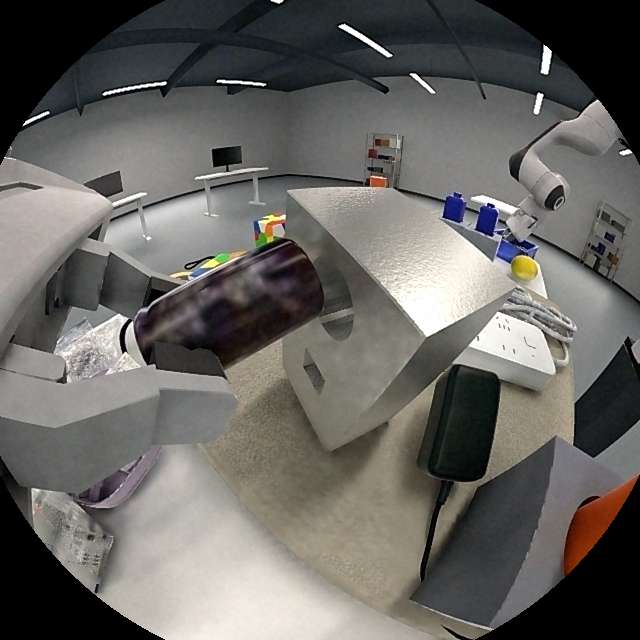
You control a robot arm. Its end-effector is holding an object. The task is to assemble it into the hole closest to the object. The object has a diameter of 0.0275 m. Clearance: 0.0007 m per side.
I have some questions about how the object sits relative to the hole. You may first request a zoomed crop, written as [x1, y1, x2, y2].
[80, 130, 370, 420]
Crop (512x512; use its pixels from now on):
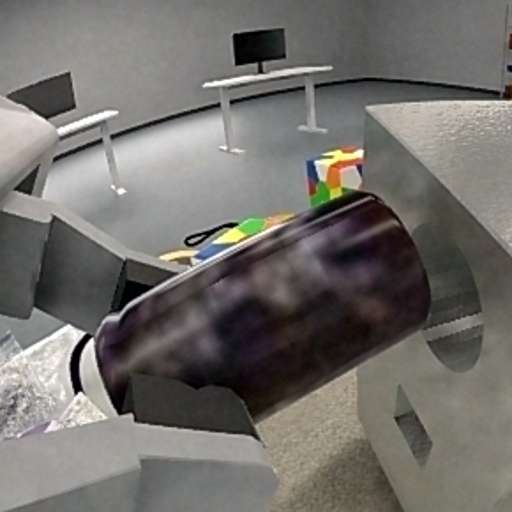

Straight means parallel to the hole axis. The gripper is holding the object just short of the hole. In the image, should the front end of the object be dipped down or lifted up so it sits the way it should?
down

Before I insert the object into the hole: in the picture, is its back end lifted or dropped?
Dropped

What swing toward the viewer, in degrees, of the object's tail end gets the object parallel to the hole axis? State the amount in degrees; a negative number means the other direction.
1

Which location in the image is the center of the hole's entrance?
[439, 299]

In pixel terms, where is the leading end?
[390, 258]

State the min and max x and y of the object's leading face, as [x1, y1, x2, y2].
[353, 187, 435, 325]

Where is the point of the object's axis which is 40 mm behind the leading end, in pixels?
[185, 367]

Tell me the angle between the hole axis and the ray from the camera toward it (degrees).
65 degrees

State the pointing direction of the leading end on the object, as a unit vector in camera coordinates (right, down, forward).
[0.82, -0.47, 0.33]

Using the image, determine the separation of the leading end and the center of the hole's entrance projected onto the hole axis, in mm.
7.6 mm

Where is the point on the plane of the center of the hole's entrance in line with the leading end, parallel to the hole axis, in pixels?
[428, 250]

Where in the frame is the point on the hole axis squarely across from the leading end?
[402, 309]
